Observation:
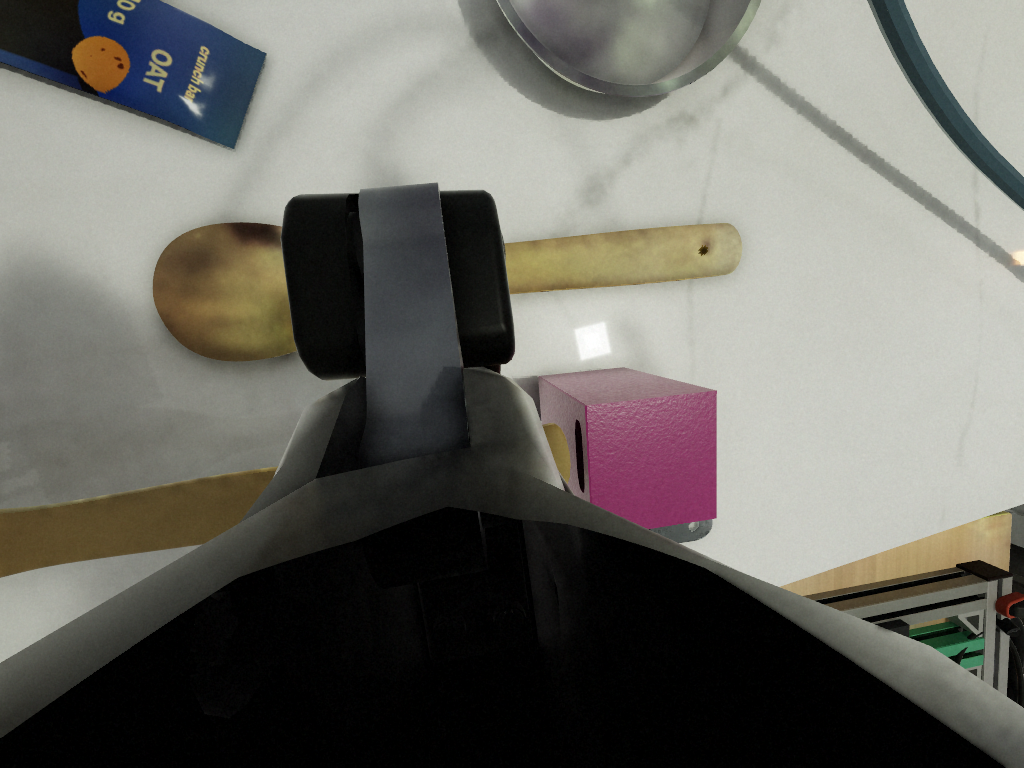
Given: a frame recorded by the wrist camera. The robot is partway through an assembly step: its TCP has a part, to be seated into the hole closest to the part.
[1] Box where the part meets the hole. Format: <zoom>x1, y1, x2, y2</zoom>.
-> <zoom>510, 380, 650, 520</zoom>
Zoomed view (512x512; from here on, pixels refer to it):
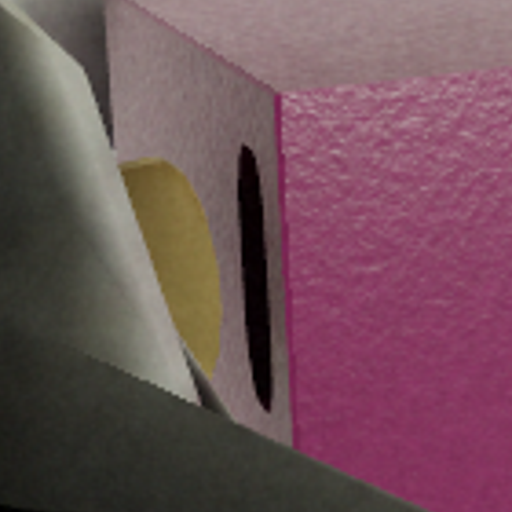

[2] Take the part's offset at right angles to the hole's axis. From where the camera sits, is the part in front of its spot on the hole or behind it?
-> in front

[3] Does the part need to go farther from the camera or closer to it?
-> Farther from the camera, by 3 mm.

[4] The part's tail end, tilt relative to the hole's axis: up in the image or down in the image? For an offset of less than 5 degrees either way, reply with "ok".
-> ok

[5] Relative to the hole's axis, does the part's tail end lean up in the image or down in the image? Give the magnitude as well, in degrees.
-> Down, 1 degree

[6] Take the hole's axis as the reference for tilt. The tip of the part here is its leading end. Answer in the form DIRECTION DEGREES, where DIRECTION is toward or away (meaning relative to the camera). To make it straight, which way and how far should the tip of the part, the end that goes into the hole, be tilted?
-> away 2
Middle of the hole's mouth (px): (254, 278)
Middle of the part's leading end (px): (213, 277)
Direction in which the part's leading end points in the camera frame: [0.99, -0.13, 0.09]
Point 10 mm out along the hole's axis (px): (158, 290)
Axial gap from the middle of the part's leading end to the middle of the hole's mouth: 5 mm
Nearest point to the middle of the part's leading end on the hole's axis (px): (206, 284)
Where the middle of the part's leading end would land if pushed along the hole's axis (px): (262, 270)
